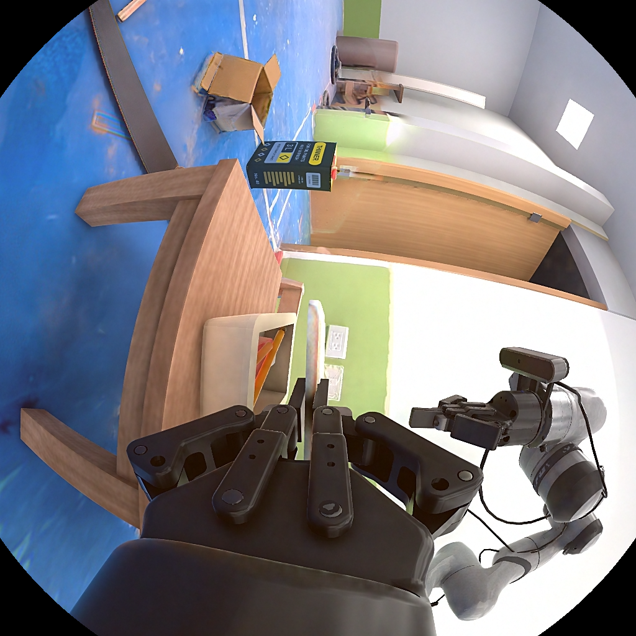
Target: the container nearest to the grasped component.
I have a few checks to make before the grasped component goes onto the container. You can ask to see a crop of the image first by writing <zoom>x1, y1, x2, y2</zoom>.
<zoom>130, 150, 500, 520</zoom>
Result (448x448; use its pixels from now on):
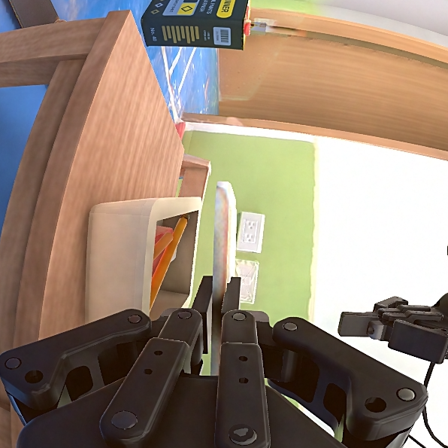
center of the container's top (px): [177, 269]
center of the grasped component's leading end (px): [222, 276]
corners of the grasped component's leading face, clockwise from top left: [215, 176], [229, 198], [225, 317], [209, 421]
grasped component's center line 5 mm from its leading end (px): [229, 276]
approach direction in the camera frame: [-0.99, -0.12, 0.08]
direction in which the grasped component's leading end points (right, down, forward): [-1.00, -0.03, 0.04]
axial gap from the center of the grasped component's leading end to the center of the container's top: 37 mm
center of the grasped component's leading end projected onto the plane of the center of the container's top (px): [172, 268]
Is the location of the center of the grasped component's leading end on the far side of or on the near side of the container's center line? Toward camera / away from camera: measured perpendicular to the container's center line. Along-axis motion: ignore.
near side
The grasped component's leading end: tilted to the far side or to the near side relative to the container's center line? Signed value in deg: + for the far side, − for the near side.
-1
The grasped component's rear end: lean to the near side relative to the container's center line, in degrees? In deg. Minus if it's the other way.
-1
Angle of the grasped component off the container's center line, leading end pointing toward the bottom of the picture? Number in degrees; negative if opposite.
+6
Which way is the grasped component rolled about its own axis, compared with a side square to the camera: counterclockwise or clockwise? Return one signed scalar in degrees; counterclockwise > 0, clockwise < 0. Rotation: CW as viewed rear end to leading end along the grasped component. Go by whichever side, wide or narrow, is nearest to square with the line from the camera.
+11
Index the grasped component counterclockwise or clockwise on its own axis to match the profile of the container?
counterclockwise
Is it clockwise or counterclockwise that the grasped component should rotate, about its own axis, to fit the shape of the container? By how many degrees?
4° counterclockwise
